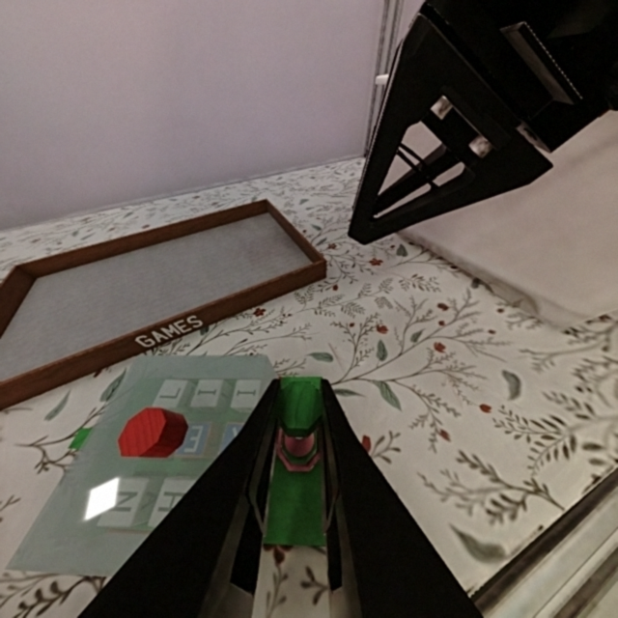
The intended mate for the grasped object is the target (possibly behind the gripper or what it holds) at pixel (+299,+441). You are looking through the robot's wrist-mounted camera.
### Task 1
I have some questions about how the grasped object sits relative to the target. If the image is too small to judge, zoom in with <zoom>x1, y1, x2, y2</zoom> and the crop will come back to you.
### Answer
<zoom>260, 400, 370, 510</zoom>
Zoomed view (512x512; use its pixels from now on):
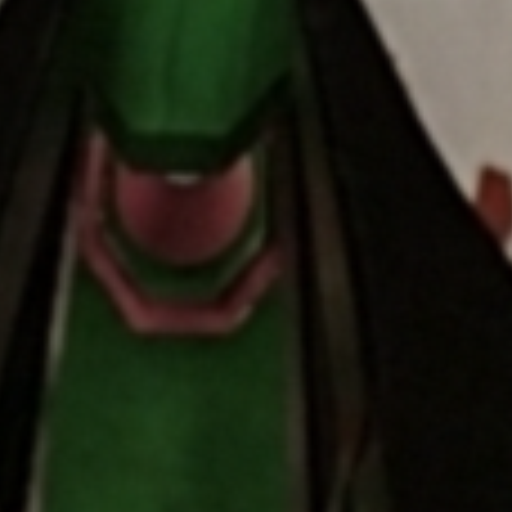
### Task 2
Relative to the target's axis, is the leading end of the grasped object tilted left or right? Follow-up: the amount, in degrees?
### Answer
left, 5°
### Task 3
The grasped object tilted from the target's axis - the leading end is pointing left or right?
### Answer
left
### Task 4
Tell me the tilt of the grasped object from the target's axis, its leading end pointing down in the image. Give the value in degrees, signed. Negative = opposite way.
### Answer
11
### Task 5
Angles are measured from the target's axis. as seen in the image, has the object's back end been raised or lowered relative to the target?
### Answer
it's been raised.
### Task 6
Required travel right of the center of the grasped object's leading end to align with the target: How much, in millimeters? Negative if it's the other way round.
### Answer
-0.4
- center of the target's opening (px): (186, 195)
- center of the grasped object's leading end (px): (184, 207)
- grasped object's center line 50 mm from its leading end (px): (185, 68)
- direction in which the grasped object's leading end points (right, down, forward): [-0.03, 0.76, 0.64]
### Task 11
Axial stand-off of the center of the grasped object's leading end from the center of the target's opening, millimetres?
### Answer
Unclear from nearly end-on: probably 0 to 14 mm. A side view would settle it.
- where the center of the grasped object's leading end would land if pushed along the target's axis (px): (188, 211)
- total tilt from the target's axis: 12°
